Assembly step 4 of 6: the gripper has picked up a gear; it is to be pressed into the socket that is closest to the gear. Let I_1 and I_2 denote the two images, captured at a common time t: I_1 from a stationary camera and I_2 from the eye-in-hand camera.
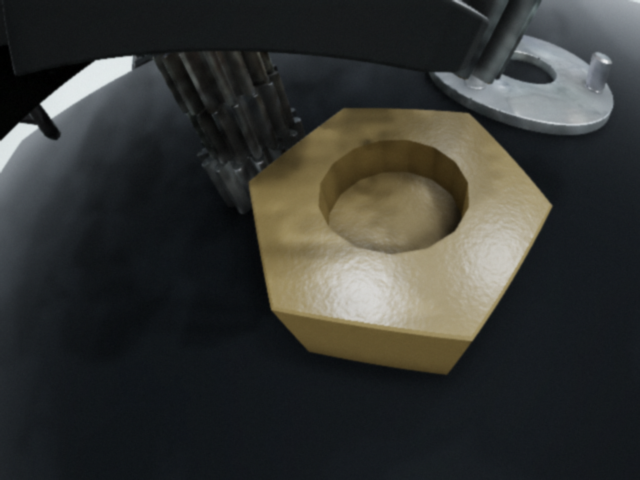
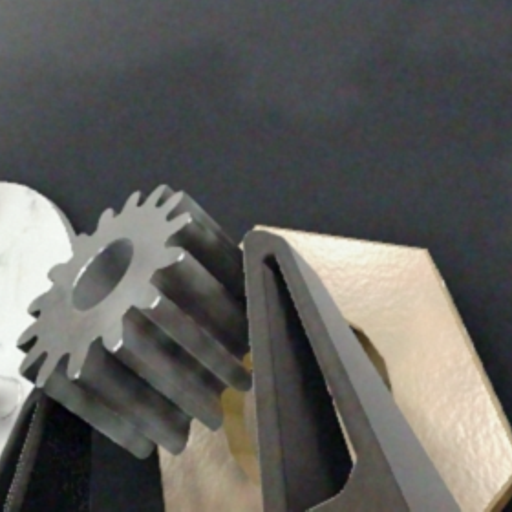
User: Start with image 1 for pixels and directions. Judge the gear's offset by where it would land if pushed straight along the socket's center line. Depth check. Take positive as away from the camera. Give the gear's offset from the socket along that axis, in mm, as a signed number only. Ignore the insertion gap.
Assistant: +6.4
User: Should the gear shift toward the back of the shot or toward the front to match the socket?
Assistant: Toward the front
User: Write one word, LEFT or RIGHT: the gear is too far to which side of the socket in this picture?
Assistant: RIGHT
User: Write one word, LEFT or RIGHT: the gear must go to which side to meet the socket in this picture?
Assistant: LEFT
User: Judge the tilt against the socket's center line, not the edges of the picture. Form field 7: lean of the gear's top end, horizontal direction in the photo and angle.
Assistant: Right, 25°
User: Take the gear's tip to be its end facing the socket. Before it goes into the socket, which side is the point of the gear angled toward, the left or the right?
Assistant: It's angled toward the left.
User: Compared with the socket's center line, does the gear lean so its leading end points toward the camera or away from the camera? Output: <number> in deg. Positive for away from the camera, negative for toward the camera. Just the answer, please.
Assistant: -7
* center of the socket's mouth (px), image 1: (393, 188)
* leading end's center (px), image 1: (411, 34)
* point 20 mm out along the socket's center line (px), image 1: (389, 133)
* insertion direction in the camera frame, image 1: [0.21, 0.56, 0.80]
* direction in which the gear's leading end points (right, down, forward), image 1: [-0.23, 0.59, 0.77]
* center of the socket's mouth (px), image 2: (301, 398)
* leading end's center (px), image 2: (188, 347)
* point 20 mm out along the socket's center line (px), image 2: (271, 386)
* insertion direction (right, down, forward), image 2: [0.45, 0.49, 0.75]
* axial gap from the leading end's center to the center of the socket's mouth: 43.3 mm
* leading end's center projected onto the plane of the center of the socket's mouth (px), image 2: (269, 380)
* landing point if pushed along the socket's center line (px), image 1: (416, 172)
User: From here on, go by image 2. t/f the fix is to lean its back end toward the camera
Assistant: true
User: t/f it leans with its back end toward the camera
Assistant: false
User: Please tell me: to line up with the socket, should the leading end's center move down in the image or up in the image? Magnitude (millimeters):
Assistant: down, 0.9 mm
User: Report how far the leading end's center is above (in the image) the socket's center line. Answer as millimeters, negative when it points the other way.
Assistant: 0.9
